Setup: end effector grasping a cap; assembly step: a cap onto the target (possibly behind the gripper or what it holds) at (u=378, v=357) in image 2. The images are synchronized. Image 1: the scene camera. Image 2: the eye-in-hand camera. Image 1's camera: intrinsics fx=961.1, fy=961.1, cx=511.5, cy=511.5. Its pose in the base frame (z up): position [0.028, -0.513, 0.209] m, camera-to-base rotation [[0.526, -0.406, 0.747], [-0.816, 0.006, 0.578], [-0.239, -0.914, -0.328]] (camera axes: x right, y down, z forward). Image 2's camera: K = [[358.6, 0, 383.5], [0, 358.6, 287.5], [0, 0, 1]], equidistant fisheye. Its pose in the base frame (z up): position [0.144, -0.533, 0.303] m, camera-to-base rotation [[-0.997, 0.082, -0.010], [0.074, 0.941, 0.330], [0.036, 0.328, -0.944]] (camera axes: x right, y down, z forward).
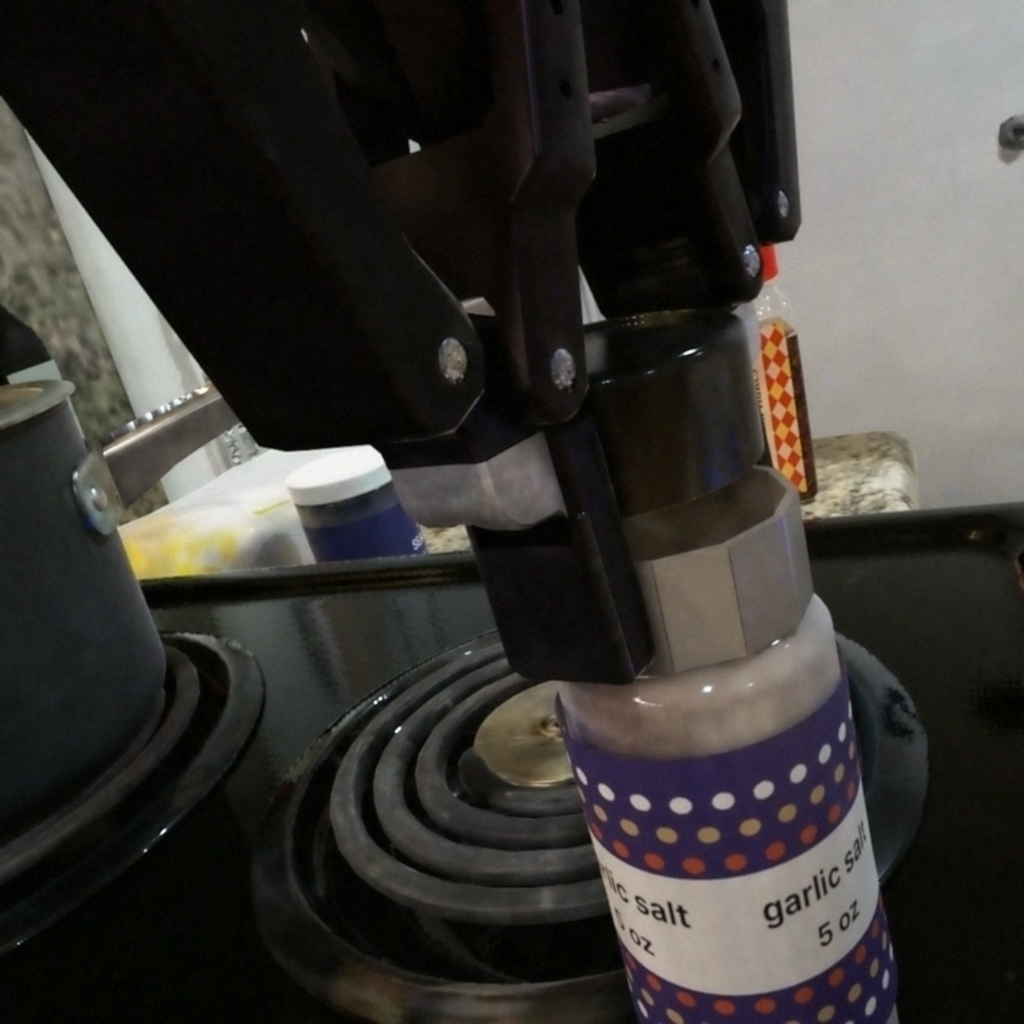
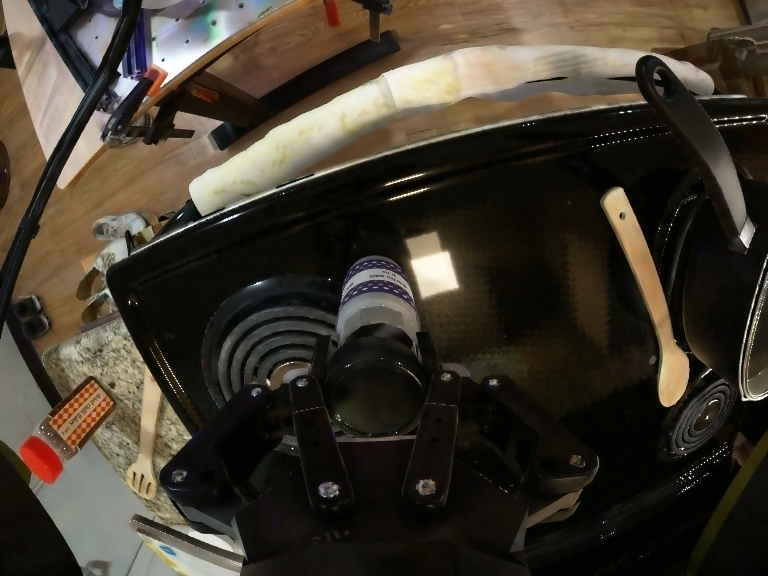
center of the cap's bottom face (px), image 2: [374, 377]
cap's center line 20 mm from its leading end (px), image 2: [375, 402]
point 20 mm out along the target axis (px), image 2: [379, 381]
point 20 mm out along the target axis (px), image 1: [635, 380]
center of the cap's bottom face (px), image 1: [617, 475]
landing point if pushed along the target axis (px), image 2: [374, 372]
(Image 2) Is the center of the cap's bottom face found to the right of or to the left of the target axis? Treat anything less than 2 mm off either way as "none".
left
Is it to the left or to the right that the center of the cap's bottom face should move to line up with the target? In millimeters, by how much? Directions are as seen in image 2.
right, 2 mm
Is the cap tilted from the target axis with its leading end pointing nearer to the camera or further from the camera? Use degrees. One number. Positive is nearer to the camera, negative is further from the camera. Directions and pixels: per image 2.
-1
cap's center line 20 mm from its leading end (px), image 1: [591, 350]
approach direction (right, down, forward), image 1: [0.24, 0.91, 0.33]
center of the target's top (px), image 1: [662, 508]
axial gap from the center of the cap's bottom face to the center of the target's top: 5 mm
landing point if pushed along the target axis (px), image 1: [623, 501]
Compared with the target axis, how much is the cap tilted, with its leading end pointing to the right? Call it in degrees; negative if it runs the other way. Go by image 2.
-1
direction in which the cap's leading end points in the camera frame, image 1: [0.23, 0.91, 0.34]
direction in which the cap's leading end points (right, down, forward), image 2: [-0.04, -0.31, 0.95]
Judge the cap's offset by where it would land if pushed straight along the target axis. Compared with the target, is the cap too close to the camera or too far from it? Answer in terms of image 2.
Too far
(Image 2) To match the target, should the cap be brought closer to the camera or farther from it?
Closer
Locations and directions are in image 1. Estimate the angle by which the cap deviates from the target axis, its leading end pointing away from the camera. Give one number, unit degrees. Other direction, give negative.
1
